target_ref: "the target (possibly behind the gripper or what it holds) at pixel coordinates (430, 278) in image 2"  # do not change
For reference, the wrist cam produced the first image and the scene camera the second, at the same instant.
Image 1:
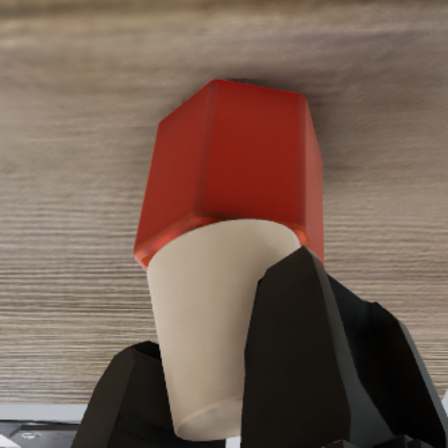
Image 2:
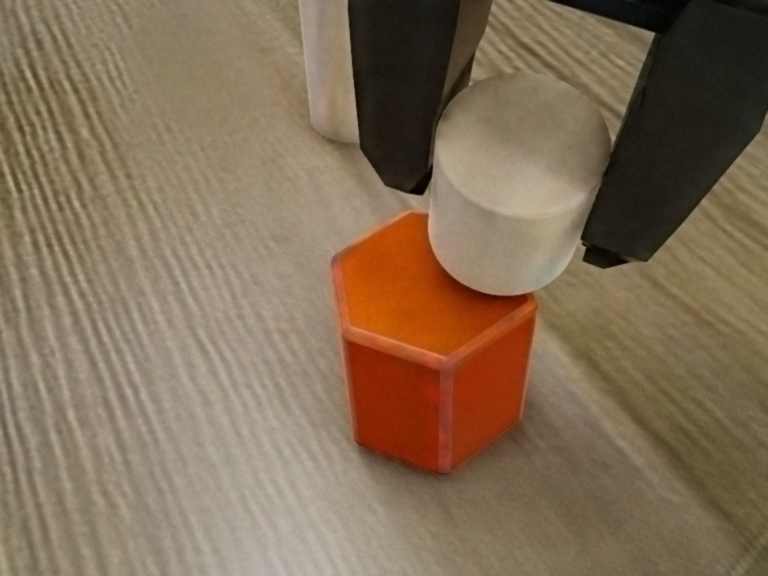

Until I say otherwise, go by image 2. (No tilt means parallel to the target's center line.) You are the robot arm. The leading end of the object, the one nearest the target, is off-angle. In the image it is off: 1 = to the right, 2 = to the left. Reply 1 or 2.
2

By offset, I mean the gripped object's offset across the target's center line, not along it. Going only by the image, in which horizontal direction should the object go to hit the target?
Leftward

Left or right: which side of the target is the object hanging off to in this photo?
right

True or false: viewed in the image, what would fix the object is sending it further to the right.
False

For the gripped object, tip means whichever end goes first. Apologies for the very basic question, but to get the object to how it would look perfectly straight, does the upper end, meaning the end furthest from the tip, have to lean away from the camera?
Yes

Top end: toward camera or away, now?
toward

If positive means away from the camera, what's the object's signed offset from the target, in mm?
+7.9 mm

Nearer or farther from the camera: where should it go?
nearer

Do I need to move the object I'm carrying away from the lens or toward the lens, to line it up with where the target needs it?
I need to move it toward the lens.
